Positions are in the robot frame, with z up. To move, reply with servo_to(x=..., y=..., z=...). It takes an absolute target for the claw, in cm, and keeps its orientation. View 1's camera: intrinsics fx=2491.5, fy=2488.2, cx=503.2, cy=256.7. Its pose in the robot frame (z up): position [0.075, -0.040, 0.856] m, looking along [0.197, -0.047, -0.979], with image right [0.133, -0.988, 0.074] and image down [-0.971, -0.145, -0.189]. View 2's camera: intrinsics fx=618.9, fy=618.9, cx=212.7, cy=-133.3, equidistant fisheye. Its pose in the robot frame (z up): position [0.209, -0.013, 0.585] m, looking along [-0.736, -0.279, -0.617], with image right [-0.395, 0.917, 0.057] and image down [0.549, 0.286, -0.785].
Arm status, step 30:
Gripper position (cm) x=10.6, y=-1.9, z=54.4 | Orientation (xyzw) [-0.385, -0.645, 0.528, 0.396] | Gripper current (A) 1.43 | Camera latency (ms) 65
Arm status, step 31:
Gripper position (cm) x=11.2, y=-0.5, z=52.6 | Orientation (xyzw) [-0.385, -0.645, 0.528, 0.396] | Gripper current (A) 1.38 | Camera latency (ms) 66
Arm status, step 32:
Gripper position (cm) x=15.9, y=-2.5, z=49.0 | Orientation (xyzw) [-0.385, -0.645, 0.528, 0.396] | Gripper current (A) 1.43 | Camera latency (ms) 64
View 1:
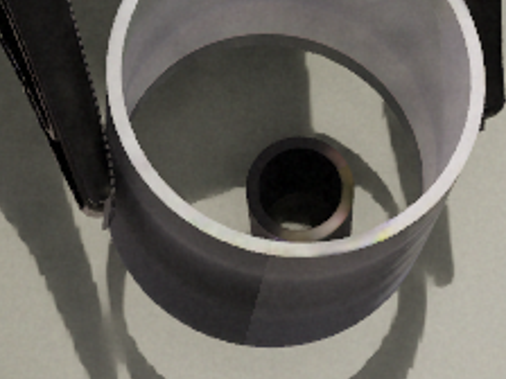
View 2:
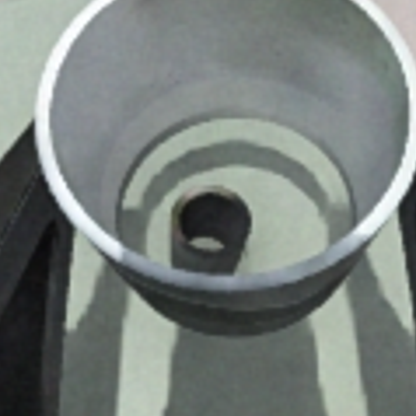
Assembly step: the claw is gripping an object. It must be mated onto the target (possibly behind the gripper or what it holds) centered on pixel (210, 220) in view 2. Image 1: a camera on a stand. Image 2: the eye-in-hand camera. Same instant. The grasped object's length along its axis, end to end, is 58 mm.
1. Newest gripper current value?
1.43 A
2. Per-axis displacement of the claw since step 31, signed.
x=4.7, y=-2.0, z=-3.6
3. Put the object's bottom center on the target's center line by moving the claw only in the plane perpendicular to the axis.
servo_to(x=16.0, y=-3.0, z=49.0)
